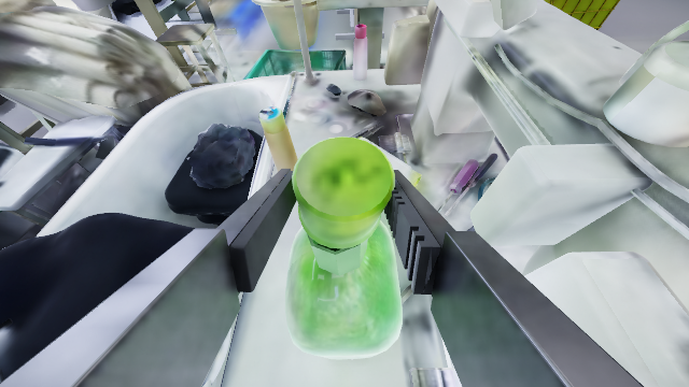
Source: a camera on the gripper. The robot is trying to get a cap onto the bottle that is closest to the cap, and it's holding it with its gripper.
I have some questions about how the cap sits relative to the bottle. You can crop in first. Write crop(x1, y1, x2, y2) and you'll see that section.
crop(260, 140, 420, 300)
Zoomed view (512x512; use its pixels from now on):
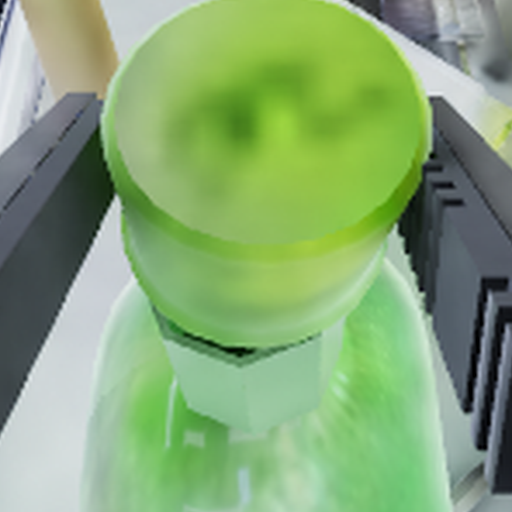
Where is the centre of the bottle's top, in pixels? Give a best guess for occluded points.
(243, 267)
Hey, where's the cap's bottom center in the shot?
(255, 220)
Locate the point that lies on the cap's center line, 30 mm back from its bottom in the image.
(251, 107)
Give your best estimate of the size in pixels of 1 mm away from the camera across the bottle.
5.9
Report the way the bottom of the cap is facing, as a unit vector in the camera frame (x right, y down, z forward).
[-0.01, 0.46, 0.89]
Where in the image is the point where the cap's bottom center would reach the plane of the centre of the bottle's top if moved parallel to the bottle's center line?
(257, 249)
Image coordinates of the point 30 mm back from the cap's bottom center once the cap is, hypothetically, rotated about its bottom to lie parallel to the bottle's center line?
(240, 72)
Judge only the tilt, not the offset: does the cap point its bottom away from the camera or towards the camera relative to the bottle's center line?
away
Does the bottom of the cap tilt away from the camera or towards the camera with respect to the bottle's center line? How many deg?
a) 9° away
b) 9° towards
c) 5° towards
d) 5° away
a
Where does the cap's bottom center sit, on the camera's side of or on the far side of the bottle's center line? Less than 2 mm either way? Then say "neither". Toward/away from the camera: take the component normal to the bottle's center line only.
far side
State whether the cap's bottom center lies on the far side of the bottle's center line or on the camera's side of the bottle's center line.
far side
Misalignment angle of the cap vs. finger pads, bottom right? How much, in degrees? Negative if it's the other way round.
0
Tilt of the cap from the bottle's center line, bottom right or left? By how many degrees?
left, 1°
